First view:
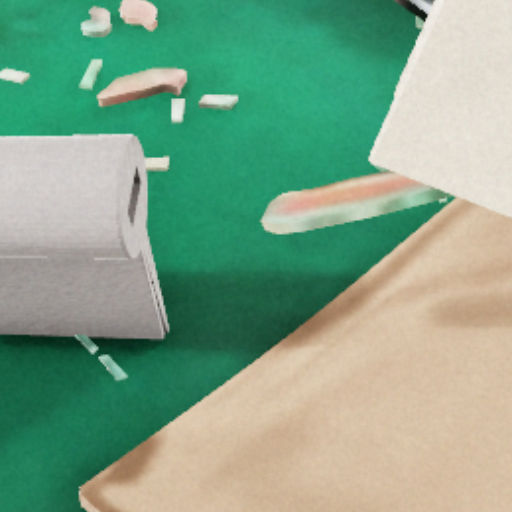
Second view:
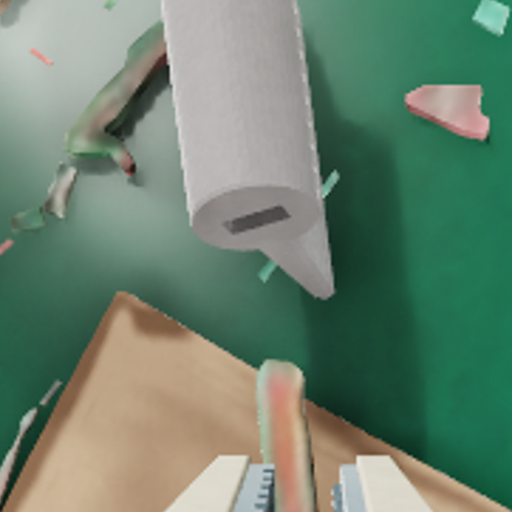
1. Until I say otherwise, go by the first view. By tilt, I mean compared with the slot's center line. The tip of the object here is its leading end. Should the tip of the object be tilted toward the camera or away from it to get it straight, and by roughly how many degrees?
Toward the camera, 7.8°
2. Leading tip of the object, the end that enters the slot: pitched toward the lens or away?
Away
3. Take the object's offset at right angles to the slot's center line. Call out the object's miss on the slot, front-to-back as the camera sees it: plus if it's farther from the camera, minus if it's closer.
+2.1 mm
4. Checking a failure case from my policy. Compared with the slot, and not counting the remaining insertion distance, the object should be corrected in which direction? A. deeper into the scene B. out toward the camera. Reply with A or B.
B
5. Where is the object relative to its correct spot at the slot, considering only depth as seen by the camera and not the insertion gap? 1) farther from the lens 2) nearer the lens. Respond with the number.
1
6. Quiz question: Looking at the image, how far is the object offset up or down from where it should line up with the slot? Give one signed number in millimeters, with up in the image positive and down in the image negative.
-3.1 mm
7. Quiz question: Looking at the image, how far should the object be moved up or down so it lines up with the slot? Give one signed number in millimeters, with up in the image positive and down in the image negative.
+3.1 mm
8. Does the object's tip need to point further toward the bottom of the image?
No
